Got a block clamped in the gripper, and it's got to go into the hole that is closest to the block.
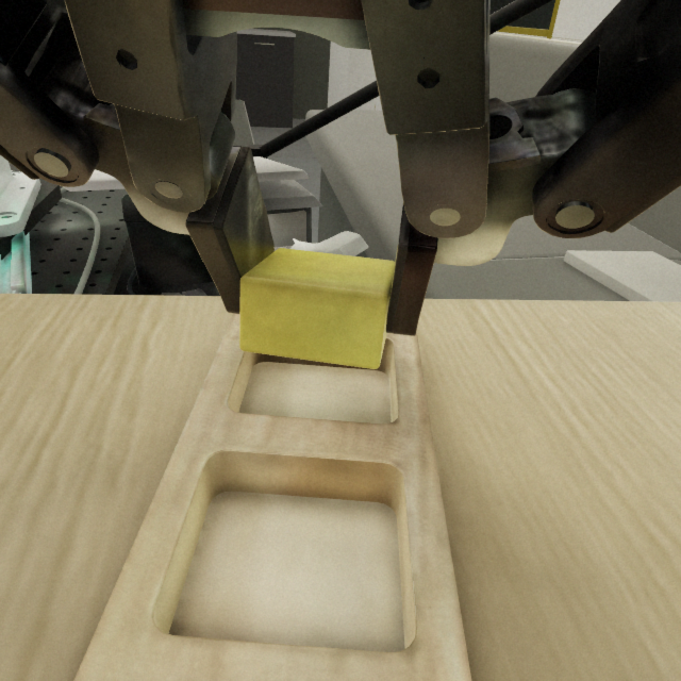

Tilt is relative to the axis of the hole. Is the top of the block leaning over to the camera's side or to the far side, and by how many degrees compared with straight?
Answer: To the far side, 9 degrees.
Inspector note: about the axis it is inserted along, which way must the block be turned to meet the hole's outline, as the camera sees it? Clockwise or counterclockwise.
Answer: counterclockwise
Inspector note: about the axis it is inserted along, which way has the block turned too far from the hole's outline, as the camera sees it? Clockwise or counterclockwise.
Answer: clockwise
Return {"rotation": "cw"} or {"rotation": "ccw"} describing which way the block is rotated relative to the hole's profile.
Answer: {"rotation": "cw"}
